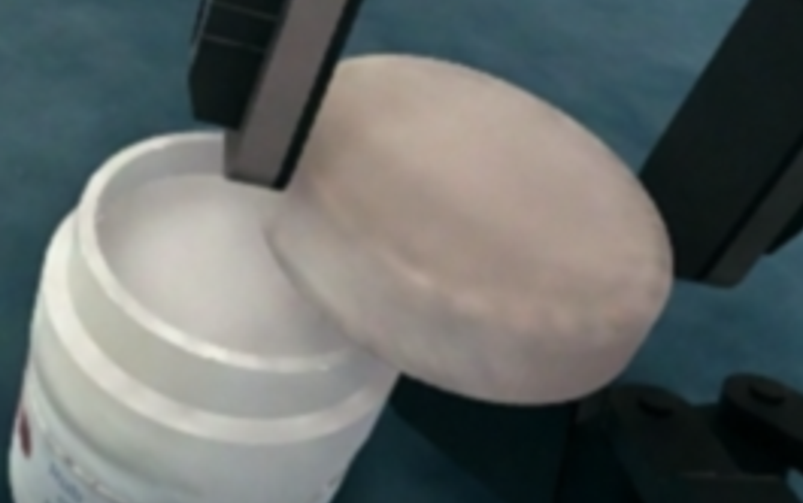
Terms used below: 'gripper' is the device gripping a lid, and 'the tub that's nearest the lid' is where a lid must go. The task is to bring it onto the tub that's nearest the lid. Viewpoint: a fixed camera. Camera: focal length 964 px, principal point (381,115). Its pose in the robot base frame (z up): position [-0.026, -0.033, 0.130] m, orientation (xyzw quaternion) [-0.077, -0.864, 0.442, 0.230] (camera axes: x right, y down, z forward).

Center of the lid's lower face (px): (451,236)
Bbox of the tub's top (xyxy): [78, 133, 413, 370]
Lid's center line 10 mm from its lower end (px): (481,181)
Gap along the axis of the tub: 5 mm
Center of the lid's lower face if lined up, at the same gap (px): (264,207)
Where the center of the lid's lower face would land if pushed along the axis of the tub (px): (438,262)
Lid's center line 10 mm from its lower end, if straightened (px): (479,180)
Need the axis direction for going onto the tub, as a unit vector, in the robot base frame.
[0.00, 0.00, -1.00]
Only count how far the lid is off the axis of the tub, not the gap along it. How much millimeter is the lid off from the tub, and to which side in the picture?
24 mm to the right
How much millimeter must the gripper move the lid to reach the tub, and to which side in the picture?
24 mm to the left
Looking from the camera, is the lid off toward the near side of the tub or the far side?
Far side
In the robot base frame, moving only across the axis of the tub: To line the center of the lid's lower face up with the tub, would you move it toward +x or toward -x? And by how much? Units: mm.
+x, 26 mm
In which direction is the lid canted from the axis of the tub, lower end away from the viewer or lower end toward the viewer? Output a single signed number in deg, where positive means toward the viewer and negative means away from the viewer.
-1
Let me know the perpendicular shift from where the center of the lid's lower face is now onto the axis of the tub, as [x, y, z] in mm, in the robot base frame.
[25.7, -4.8, 0.0]
